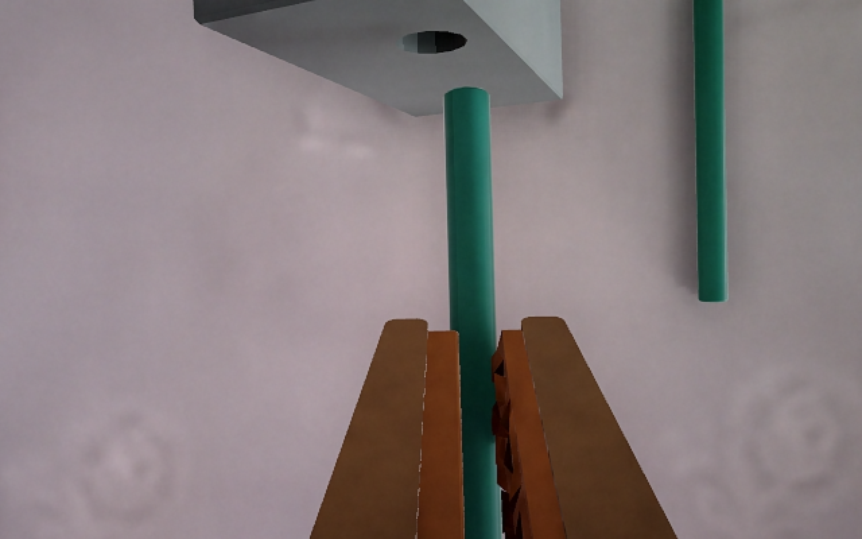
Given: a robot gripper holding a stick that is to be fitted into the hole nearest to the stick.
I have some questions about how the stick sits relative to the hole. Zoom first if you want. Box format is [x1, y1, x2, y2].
[220, 0, 700, 480]
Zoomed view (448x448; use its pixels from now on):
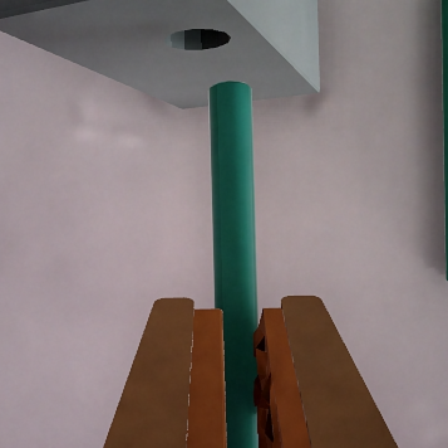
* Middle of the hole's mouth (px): (197, 40)
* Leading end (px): (229, 86)
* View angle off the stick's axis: 73 degrees
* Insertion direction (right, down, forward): [-0.04, -1.00, -0.03]
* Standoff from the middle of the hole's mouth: 8 mm
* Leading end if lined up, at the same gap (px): (199, 102)

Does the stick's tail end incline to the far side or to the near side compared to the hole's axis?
Near side

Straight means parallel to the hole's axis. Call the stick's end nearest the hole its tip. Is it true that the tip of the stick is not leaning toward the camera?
Yes

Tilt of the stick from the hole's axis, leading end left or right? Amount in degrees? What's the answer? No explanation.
0 degrees

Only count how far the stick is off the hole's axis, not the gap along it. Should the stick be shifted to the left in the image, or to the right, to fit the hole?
It should be shifted to the left.

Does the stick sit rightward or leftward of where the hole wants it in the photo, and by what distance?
Rightward, 4 mm

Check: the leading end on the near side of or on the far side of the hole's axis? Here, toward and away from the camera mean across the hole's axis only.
Near side

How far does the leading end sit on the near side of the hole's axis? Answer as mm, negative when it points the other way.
8
